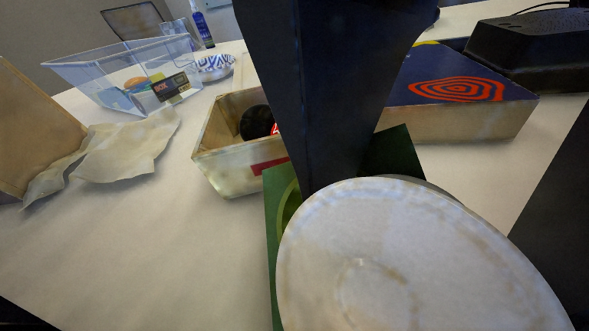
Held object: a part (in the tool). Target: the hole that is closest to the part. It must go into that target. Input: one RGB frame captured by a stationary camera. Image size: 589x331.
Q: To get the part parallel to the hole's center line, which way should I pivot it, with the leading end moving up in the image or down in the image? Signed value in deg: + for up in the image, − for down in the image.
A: -0.5

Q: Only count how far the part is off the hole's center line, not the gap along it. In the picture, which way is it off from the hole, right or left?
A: right

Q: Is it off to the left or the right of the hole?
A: right

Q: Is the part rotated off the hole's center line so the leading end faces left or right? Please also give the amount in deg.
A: Right, 1.1 deg

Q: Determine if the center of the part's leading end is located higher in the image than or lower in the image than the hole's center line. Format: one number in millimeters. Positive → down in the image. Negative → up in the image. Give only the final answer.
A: 4.5

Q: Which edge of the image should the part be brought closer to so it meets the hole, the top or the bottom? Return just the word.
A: top

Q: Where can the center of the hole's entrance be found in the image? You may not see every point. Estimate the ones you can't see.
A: (328, 226)

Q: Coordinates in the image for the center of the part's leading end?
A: (391, 244)

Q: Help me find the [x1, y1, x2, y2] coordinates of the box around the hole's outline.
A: [281, 169, 394, 293]

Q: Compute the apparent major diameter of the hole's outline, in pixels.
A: 127 px

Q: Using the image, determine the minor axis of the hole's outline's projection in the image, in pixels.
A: 108 px

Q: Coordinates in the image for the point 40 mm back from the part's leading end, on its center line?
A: (375, 288)

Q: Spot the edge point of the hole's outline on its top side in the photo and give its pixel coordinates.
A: (325, 170)

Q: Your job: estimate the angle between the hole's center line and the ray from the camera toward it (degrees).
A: 21.6 deg

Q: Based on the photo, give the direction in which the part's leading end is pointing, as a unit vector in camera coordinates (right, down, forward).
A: [0.54, 0.19, 0.82]

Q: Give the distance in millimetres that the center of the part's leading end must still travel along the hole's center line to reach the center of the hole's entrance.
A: 2.6 mm

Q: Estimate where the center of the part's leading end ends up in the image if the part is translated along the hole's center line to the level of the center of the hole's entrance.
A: (392, 242)

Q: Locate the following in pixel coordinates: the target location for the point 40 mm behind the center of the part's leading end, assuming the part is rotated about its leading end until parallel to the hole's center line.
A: (379, 286)
